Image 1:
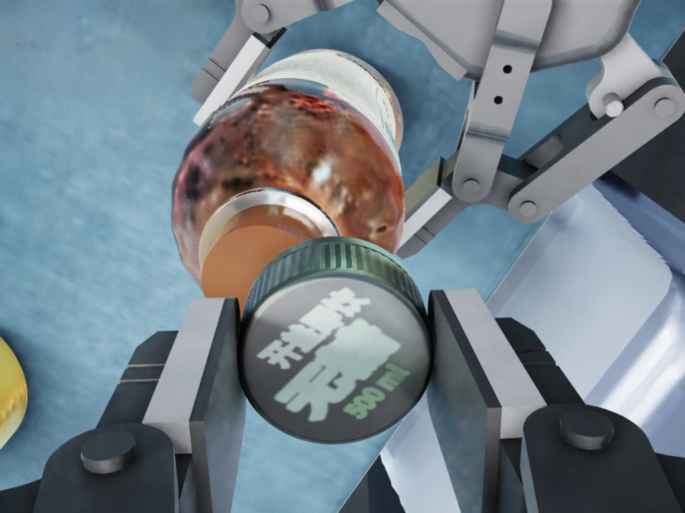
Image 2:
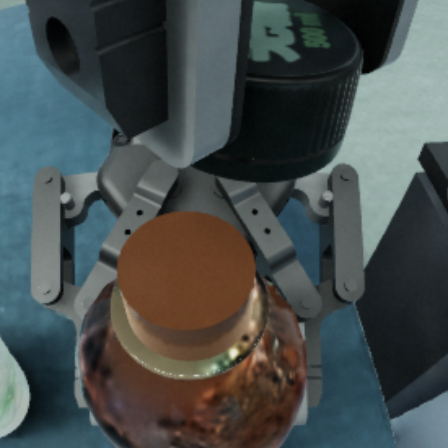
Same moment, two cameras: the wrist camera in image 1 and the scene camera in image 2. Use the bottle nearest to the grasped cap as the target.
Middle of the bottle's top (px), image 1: (262,283)
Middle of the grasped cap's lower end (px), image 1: (334,320)
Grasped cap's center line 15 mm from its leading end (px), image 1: (338,362)
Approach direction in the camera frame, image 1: [0.01, -0.36, 0.93]
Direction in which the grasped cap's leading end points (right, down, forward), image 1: [-0.05, -0.34, 0.94]
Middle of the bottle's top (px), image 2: (186,265)
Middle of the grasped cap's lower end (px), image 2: (246,115)
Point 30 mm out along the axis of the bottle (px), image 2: (182,140)
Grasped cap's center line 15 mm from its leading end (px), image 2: (257,29)
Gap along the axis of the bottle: 24.1 mm
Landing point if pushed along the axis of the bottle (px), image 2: (236,211)
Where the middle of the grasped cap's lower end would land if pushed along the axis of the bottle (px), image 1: (336,268)
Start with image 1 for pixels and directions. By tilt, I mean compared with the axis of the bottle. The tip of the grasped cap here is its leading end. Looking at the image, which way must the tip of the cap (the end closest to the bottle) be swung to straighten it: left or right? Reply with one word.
right
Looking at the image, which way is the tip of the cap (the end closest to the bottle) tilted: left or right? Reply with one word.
left
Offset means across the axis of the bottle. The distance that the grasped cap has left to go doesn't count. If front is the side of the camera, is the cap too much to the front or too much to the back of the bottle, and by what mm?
Too much to the front, 6.2 mm.
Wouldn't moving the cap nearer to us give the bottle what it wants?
No
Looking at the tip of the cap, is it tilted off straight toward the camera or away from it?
Away
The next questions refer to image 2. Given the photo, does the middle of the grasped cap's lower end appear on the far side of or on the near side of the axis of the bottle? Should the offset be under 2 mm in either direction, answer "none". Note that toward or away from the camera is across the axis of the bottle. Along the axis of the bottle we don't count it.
Far side
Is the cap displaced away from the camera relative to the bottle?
Yes
